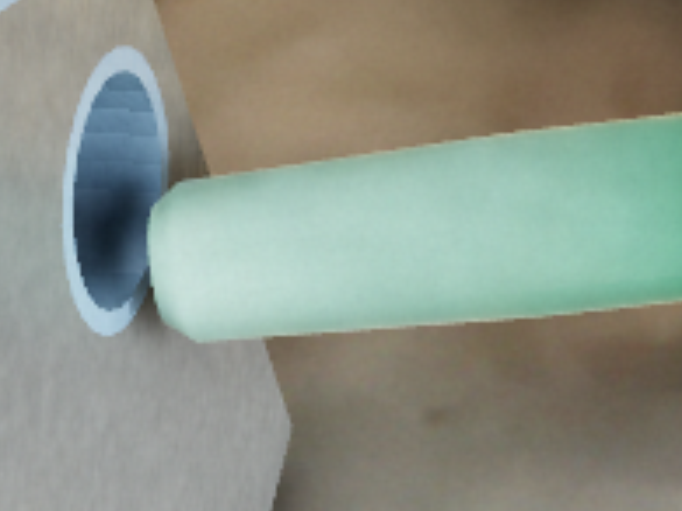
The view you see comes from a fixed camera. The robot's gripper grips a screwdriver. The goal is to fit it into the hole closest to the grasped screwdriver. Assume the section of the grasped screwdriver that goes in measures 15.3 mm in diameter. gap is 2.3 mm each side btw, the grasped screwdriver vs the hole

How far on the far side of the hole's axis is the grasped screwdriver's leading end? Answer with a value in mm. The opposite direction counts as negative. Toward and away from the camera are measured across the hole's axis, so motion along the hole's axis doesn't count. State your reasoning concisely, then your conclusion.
Leading end at (150, 265), hole at (119, 191)
Gap along the axis ≈ 0.9 mm
Pushed straight in, it lands at (140, 264)
Its miss has a component of 26.5 px farther from the camera
Scale that way ≈ 4.16 px/mm
Offset = 26.5 / 4.16 = 6.4 mm
=> 6.4

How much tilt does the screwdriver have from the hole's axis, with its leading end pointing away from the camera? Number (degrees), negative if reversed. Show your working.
If it were straight, the screwdriver would be seen about 70° from end-on
It's seen about 79° from end-on
Its rear end leans 79 - 70 = 9° farther from the camera, so its leading end points closer to the camera
=> -9

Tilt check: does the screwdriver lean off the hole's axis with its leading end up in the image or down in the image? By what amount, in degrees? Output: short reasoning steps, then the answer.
Leading end at (150, 265)
30 mm back along its center line: (494, 230)
If it were straight, that would be at (490, 290)
The difference has a component of 59.9 px up in the image
At about 11.83 px/mm, that's 59.9 / 11.83 = 5.1 mm
Its rear end leans asin(5.1 / 30) = 10° that way, so its leading end points down in the image
=> Down, 10 deg

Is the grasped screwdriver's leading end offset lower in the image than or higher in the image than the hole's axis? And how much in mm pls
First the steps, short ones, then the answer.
Leading end at (150, 265), hole at (119, 191)
Gap along the axis ≈ 0.9 mm
Pushed straight in, it lands at (140, 264)
Its miss has a component of 71.9 px down in the image
Scale that way ≈ 11.76 px/mm
Offset = 71.9 / 11.76 = 6.1 mm
=> Lower, 6.1 mm
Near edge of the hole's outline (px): (73, 185)
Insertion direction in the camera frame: [-0.98, -0.06, 0.20]
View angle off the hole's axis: 69 deg
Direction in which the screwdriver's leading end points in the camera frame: [-0.99, 0.10, 0.05]
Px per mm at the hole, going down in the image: 12.0
